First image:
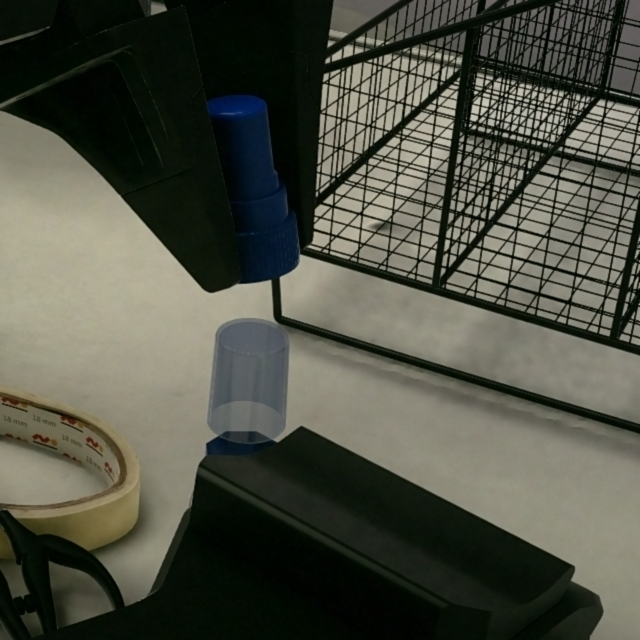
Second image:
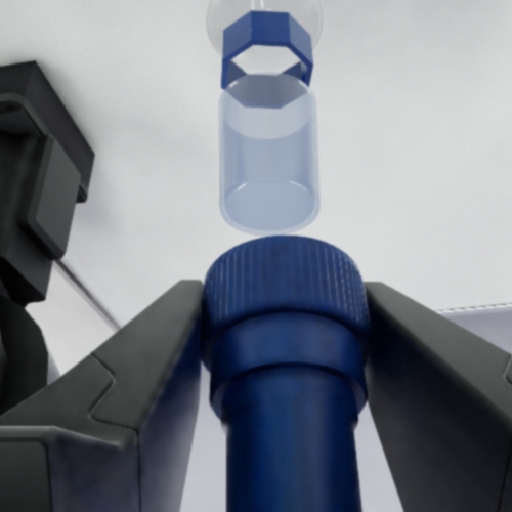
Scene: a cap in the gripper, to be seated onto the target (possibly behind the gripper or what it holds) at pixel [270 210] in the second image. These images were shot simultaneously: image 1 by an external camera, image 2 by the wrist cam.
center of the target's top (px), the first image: (252, 335)
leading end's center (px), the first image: (248, 265)
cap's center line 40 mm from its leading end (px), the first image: (234, 122)
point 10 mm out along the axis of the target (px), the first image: (254, 303)
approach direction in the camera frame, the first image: [-0.08, 0.86, 0.50]
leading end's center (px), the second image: (282, 288)
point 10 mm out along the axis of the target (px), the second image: (271, 253)
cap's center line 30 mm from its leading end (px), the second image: (291, 457)
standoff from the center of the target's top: 19.7 mm
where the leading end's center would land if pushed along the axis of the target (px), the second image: (279, 198)
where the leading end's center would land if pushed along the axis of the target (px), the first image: (244, 327)
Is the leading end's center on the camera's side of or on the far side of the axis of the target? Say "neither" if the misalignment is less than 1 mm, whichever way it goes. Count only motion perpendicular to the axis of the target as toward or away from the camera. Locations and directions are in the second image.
camera's side
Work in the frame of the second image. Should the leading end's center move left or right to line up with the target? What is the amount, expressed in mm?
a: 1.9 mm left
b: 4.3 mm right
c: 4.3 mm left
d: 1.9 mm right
a
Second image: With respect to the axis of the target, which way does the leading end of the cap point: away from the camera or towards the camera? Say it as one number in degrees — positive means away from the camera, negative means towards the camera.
10.7
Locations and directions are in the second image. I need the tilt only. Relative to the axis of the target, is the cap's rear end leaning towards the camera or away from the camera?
towards
